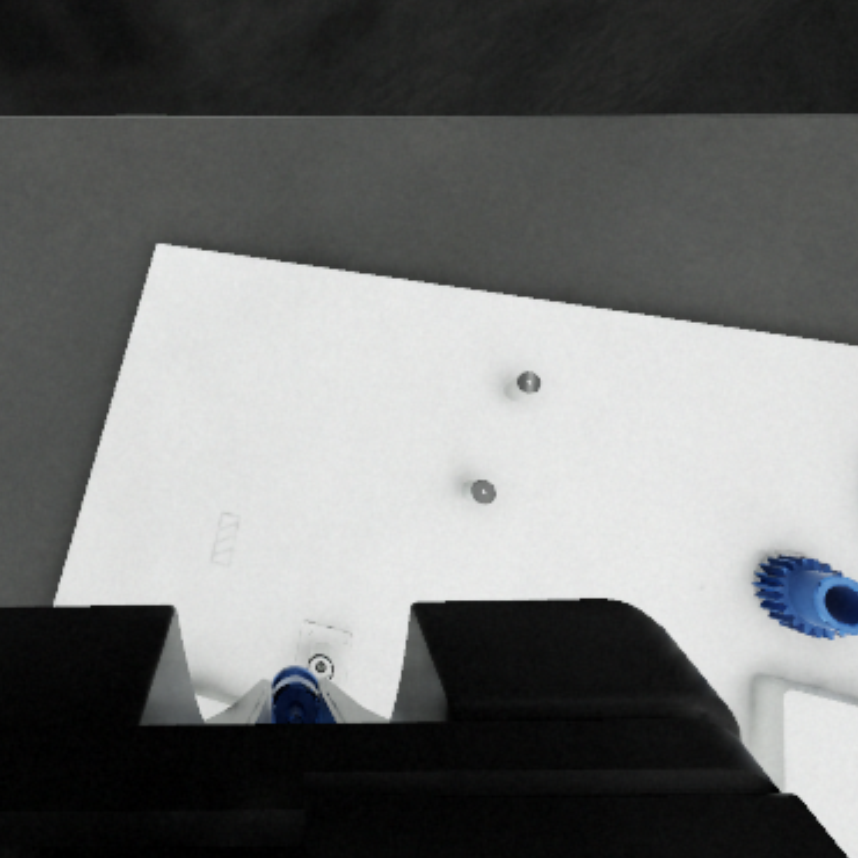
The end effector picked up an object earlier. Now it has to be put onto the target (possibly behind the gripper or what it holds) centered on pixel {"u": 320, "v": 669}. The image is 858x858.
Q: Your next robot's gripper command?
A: Swing the object's tail end 5.2° to the left and 4.6° away from the viewer, pivoting on its leading end. Shift the object 5.2 mm to the right and 0.8 mm away from the viewer. Then push it straight on.
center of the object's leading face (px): (295, 695)
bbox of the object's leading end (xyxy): [268, 664, 322, 727]
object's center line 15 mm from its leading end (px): (295, 714)
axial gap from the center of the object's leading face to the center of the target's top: 30.9 mm
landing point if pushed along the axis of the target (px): (305, 660)
